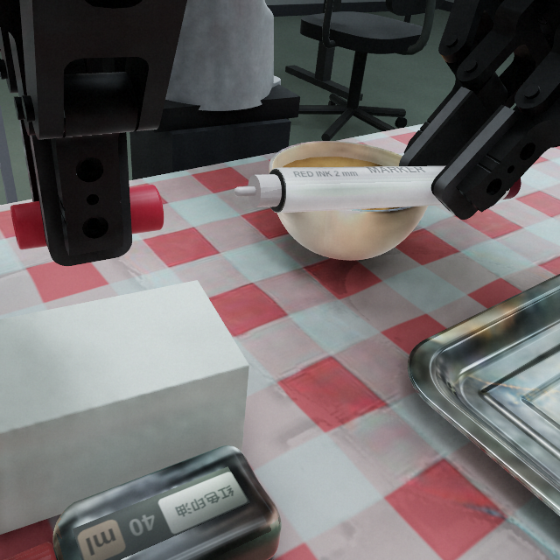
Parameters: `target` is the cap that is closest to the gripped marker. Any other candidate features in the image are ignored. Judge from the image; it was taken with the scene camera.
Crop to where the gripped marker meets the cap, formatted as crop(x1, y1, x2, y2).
crop(110, 90, 370, 350)
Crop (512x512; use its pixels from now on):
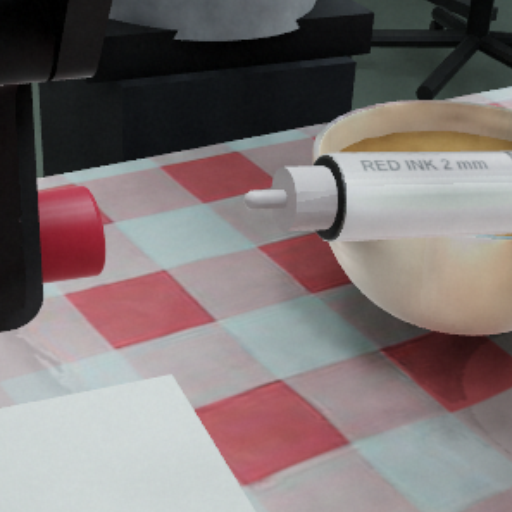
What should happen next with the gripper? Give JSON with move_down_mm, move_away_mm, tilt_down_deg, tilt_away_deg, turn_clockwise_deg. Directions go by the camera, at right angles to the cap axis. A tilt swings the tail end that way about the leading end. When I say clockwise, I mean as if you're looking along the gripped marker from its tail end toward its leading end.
{"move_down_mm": 1.3, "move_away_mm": 3.4, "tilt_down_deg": -6, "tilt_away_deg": 1, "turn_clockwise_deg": 0}
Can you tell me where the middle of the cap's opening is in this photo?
(92, 230)
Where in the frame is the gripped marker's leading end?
(244, 200)
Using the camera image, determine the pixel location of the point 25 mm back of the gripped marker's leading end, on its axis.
(380, 196)
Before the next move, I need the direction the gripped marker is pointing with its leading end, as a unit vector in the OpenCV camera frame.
[-0.90, 0.09, -0.43]
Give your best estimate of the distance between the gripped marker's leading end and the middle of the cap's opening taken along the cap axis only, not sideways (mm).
24
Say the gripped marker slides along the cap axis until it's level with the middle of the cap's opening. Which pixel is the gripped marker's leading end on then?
(96, 221)
